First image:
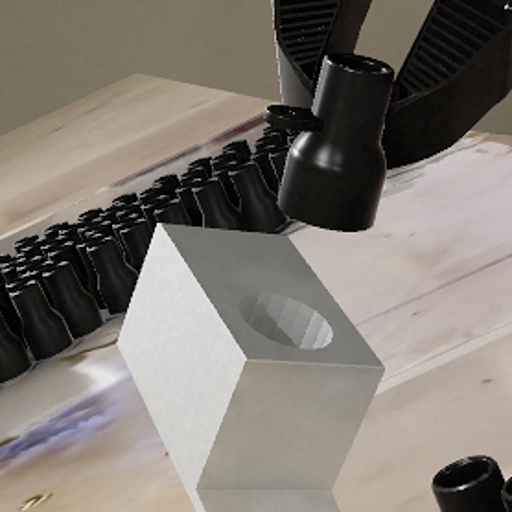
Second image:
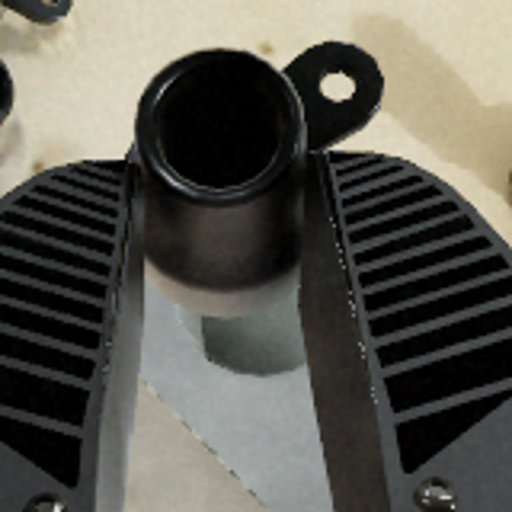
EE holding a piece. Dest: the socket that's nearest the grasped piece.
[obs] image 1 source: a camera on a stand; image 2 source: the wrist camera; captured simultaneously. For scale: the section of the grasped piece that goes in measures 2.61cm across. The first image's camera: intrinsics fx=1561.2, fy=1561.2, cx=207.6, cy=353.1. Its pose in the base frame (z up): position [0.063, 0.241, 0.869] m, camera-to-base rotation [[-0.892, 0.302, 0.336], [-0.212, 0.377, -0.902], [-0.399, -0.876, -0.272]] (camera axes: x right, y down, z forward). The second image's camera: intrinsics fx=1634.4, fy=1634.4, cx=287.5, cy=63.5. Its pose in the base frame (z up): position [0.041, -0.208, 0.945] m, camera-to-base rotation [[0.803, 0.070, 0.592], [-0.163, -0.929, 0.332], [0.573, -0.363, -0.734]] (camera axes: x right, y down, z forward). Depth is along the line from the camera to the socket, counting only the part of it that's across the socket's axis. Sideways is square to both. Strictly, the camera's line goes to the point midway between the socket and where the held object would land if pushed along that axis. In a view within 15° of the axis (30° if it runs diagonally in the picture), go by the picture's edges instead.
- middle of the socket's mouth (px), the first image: (285, 320)
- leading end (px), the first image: (325, 212)
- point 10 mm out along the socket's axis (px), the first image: (297, 290)
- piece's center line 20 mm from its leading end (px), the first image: (342, 141)
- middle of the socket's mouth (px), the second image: (263, 285)
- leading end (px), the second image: (227, 218)
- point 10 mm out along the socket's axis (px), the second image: (252, 267)
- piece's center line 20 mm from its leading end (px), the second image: (223, 177)
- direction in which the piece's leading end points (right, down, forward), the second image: [-0.01, 0.34, 0.94]
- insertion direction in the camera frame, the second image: [0.15, 0.38, 0.91]
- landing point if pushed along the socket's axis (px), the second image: (267, 285)
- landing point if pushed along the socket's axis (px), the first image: (283, 318)

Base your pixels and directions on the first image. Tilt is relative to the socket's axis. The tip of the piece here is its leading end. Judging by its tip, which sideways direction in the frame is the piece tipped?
Right

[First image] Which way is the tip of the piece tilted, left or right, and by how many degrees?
Right, 8 degrees

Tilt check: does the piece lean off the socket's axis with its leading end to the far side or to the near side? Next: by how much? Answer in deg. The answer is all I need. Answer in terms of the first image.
5° to the near side

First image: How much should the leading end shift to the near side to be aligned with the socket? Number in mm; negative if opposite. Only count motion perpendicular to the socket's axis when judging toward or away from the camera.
0

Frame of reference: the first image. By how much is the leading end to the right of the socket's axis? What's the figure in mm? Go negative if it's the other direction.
-1

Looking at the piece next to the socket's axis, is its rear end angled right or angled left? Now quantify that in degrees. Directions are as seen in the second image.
6° right
